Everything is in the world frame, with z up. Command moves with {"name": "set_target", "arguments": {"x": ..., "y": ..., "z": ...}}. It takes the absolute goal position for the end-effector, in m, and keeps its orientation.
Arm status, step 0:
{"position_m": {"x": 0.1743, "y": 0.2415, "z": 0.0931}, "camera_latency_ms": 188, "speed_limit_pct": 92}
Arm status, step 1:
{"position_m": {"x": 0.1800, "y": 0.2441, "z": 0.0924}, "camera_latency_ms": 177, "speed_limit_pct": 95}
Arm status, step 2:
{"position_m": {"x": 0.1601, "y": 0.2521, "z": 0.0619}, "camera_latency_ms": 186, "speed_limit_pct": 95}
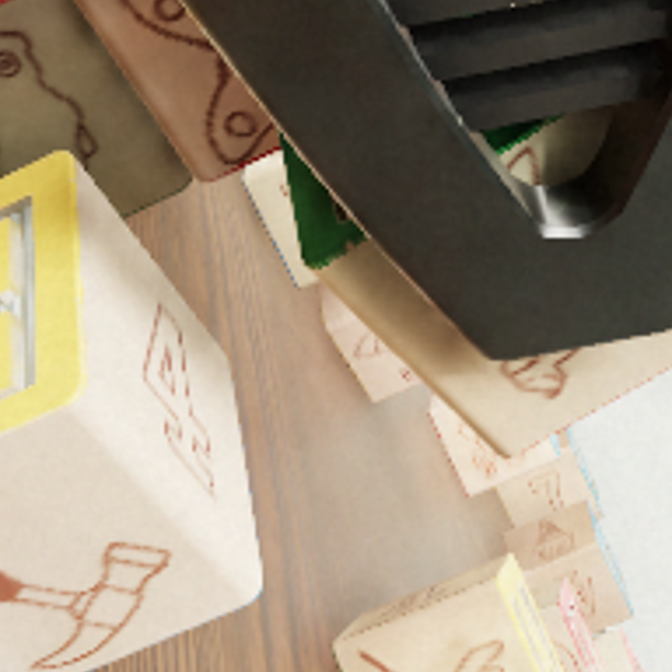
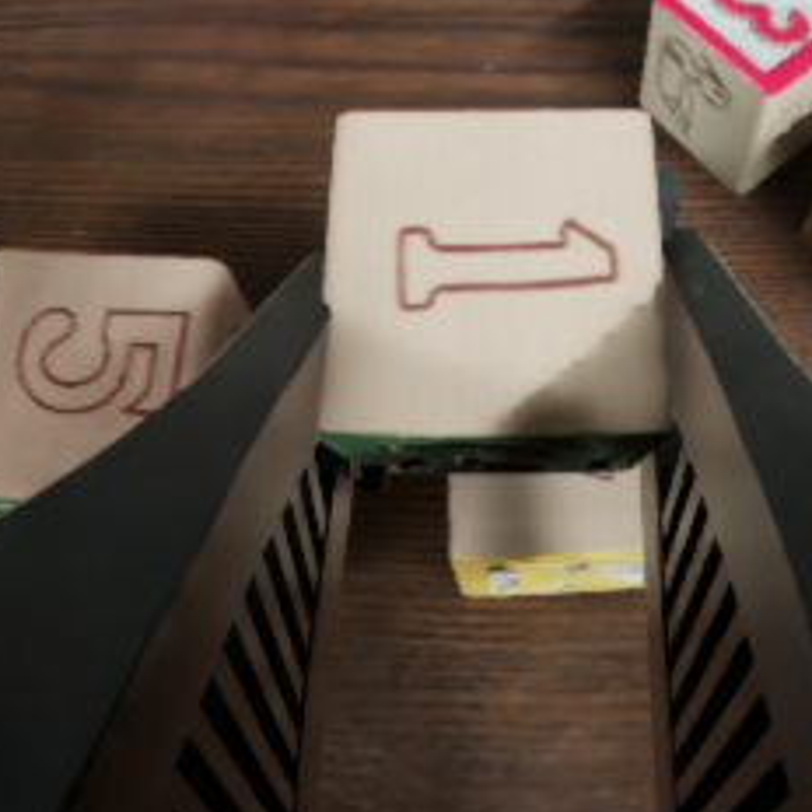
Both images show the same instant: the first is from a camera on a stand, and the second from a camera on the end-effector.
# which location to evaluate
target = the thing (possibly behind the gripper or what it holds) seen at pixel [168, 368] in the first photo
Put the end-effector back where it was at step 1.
{"name": "set_target", "arguments": {"x": 0.1800, "y": 0.2441, "z": 0.0924}}

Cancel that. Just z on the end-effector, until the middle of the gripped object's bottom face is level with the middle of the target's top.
{"name": "set_target", "arguments": {"x": 0.1601, "y": 0.2521, "z": 0.0432}}

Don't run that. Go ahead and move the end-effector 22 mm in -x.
{"name": "set_target", "arguments": {"x": 0.1381, "y": 0.2521, "z": 0.0619}}
